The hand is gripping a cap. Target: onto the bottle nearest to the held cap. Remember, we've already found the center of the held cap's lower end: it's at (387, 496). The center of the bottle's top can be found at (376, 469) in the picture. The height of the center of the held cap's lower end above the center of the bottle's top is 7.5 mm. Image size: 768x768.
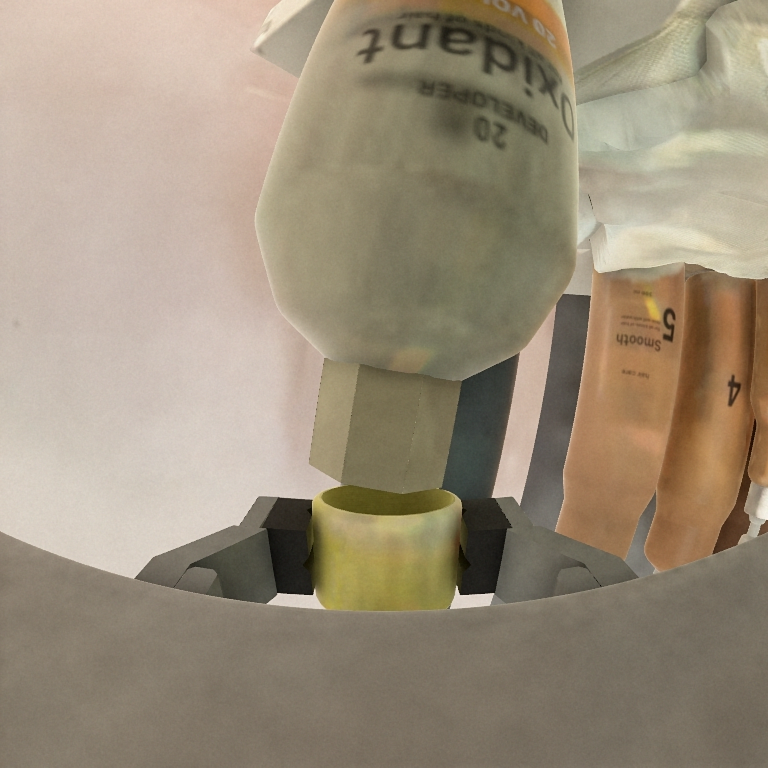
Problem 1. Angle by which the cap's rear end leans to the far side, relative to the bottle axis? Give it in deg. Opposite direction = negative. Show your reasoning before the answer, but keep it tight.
Leading end at (387, 496)
20 mm back along its center line: (385, 575)
If it were straight, that would be at (373, 570)
The difference has a component of 3.8 px to the near side
At about 2.07 px/mm, that's 3.8 / 2.07 = 1.8 mm
Its rear end leans asin(1.8 / 20) = 5° that way, so its leading end points to the far side
Answer: -5
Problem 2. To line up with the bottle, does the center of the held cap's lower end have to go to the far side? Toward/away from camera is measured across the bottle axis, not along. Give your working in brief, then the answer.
Leading end at (387, 496), bottle at (376, 469)
Gap along the axis ≈ 7.5 mm
Pushed straight on, it lands at (392, 465)
Its miss has a component of 6.7 px to the far side
Scale that way ≈ 1.2 px/mm
Offset = 6.7 / 1.2 = 5.6 mm
Answer: No
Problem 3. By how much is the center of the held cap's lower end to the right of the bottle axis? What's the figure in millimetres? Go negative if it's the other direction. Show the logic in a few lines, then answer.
Leading end at (387, 496), bottle at (376, 469)
Gap along the axis ≈ 7.5 mm
Pushed straight on, it lands at (392, 465)
Its miss has a component of 15.0 px right
Scale that way ≈ 4.66 px/mm
Offset = 15.0 / 4.66 = 3.2 mm
Answer: 3.2
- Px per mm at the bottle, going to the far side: 1.3
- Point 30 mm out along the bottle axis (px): (356, 588)
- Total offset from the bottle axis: 6.4 mm
